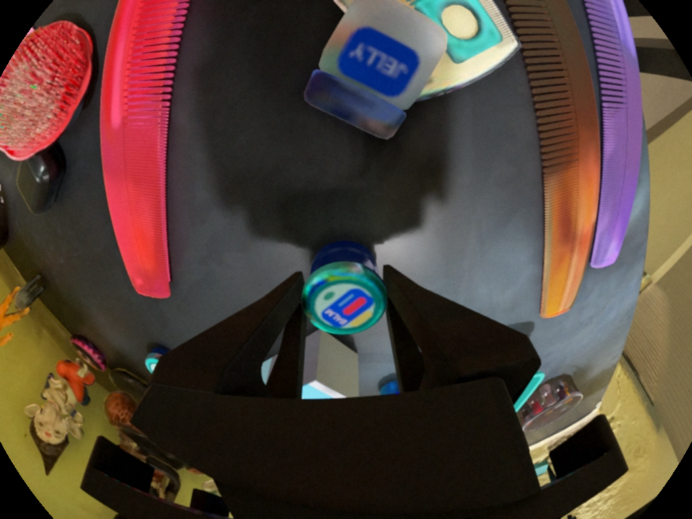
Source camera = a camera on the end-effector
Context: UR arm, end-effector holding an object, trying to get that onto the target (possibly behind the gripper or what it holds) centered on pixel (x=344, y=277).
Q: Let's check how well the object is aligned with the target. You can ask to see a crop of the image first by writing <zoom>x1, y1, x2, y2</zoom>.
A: <zoom>280, 180, 440, 340</zoom>
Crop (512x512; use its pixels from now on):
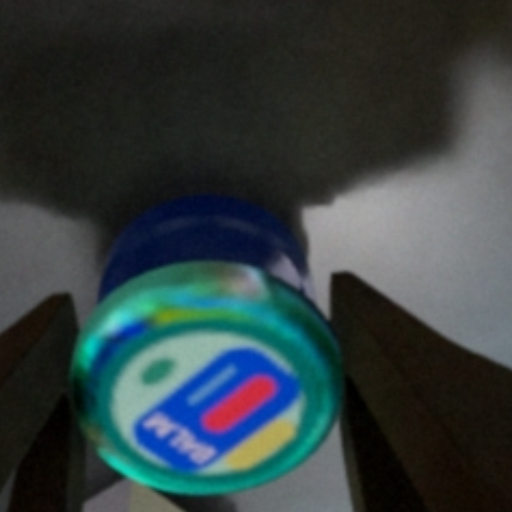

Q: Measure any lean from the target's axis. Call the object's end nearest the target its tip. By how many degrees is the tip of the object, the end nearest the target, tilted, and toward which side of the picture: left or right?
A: 2° to the left

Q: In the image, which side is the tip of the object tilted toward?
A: Left

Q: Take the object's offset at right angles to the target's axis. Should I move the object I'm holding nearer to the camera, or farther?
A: I should move it farther.

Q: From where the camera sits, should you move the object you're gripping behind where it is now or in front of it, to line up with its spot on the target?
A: Behind

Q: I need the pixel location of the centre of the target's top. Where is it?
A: [206, 311]

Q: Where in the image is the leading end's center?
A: [207, 374]

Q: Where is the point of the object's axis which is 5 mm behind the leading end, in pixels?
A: [207, 399]

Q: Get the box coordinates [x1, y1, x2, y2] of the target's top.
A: [96, 215, 317, 394]

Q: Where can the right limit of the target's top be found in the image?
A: [317, 314]

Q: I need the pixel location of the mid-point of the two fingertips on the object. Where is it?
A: [204, 321]

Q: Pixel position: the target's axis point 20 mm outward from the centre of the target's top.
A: [204, 396]

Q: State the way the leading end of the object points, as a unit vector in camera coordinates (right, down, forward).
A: [-0.02, -0.53, 0.85]

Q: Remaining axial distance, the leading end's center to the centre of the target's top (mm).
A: 20 mm

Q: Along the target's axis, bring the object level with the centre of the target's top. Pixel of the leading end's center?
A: [209, 289]

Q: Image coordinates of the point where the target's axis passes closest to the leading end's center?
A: [204, 397]
